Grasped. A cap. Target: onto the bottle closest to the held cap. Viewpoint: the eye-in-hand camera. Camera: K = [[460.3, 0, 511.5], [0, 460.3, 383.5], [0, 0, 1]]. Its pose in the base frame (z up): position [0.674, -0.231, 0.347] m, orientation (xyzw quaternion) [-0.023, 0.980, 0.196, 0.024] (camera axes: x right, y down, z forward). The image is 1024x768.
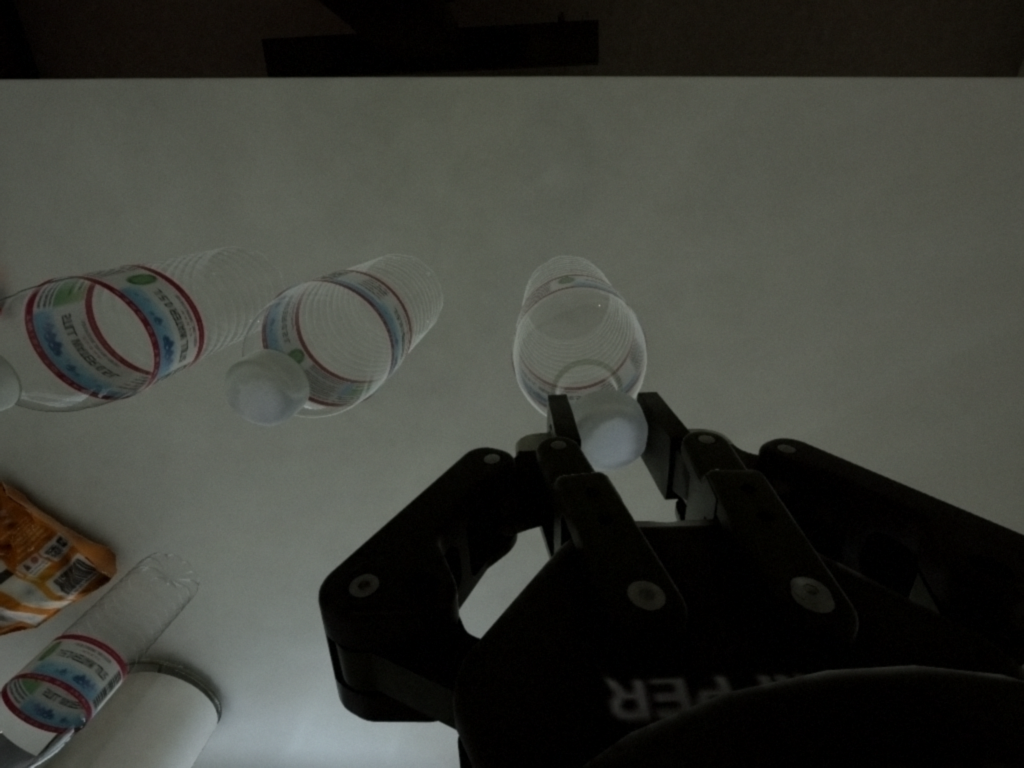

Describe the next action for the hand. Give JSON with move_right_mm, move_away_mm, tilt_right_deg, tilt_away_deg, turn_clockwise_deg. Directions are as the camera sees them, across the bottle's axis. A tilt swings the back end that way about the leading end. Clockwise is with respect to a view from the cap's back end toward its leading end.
{"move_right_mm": -3.3, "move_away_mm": -6.5, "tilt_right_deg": -1, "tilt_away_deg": -8, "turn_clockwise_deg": 0}

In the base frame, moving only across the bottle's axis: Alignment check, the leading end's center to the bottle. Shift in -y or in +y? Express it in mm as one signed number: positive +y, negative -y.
-5.1

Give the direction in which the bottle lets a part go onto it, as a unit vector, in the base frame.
[0.00, 0.00, -1.00]

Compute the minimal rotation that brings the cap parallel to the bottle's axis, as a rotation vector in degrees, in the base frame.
[8, 4, 0]

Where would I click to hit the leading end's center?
(603, 422)

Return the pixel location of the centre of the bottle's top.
(589, 404)

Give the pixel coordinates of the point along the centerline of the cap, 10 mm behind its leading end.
(608, 439)

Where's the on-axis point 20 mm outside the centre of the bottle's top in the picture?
(595, 431)

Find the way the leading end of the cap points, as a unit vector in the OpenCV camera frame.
[-0.01, -0.50, 0.86]

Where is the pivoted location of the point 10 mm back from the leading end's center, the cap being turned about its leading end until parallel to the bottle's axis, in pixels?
(607, 435)

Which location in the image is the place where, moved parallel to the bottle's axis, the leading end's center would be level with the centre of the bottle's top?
(602, 418)

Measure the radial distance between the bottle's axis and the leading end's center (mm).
7.3 mm
